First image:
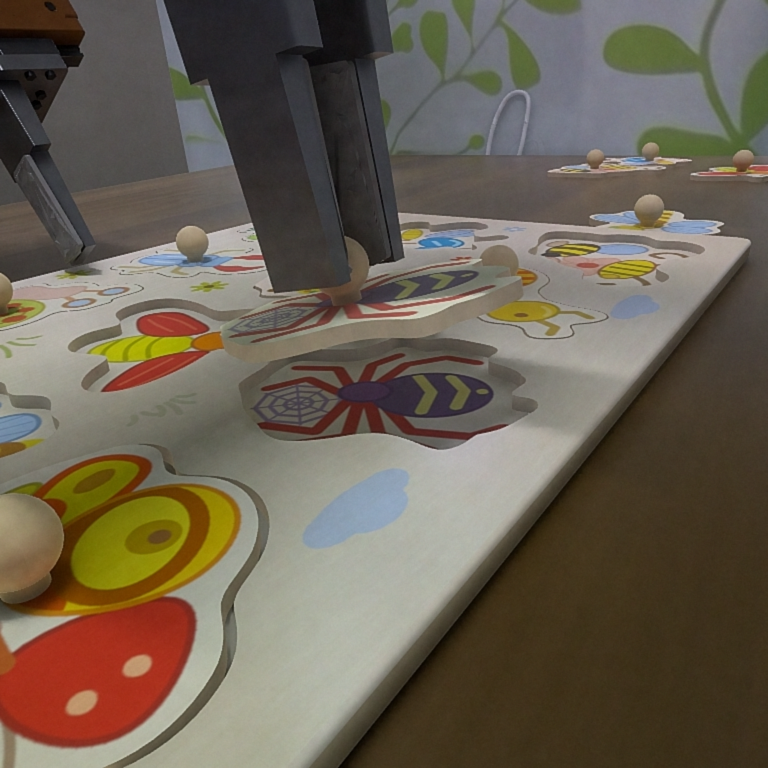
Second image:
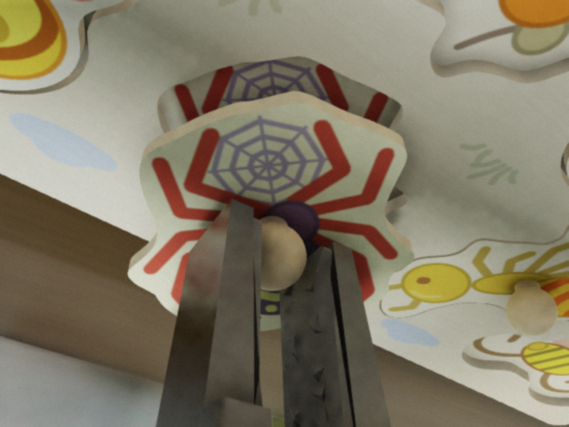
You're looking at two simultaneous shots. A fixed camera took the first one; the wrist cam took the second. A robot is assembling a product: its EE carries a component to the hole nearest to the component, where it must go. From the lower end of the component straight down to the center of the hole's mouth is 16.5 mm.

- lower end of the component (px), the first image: (369, 313)
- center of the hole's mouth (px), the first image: (385, 384)
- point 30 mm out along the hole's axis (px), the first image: (378, 249)
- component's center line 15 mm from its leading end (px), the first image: (353, 242)
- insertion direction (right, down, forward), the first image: [0.05, 0.91, 0.41]
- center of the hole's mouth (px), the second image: (273, 175)
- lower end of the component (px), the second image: (268, 230)
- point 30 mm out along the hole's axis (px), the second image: (259, 294)
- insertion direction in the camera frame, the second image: [0.08, -0.80, 0.59]
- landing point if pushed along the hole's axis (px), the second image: (275, 168)
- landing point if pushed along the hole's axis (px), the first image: (374, 384)

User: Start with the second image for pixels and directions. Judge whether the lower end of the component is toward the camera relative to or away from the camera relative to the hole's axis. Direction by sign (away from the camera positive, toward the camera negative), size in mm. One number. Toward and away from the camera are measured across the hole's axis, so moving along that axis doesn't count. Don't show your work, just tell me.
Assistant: -2

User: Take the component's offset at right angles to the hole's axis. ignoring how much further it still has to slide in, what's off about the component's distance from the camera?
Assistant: it's too close

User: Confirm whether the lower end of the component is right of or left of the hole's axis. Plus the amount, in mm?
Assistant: 0 mm

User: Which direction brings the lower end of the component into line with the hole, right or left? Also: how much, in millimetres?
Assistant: 0 mm

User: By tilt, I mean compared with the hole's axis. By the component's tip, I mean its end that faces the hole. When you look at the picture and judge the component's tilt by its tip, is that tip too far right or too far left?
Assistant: The tip is too far left.

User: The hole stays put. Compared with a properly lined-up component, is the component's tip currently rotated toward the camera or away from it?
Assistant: The tip is rotated 10° away from the camera.

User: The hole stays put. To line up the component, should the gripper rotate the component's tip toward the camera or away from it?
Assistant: Rotate the tip 10° toward the camera.
